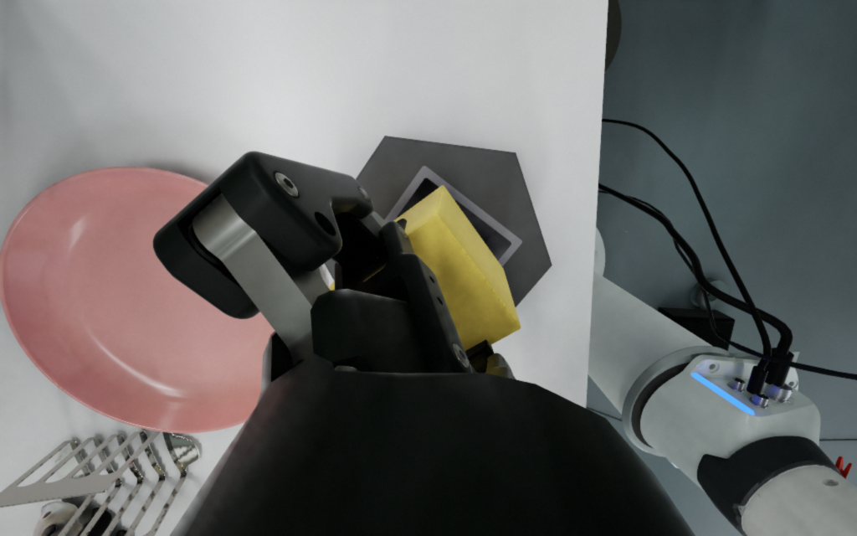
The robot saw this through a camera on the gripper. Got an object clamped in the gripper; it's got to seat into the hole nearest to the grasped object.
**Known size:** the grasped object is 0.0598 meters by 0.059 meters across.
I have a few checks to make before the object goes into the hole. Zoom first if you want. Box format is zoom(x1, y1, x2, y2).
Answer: zoom(320, 120, 590, 390)
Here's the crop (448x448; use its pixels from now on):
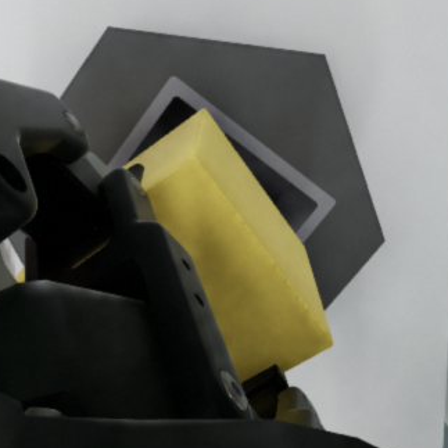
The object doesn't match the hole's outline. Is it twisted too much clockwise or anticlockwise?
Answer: clockwise
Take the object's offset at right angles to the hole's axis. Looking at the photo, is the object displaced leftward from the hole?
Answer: Yes
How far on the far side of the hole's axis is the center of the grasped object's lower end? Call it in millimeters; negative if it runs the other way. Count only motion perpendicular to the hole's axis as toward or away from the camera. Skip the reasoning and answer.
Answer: -2.1
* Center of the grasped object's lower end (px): [186, 228]
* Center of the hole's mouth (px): [194, 223]
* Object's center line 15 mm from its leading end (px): [183, 245]
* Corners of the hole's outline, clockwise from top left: [175, 94], [319, 204], [211, 335], [68, 243]
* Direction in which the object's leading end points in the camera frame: [0.07, -0.39, 0.92]
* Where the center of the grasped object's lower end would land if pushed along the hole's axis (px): [184, 221]
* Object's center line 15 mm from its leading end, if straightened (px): [190, 241]
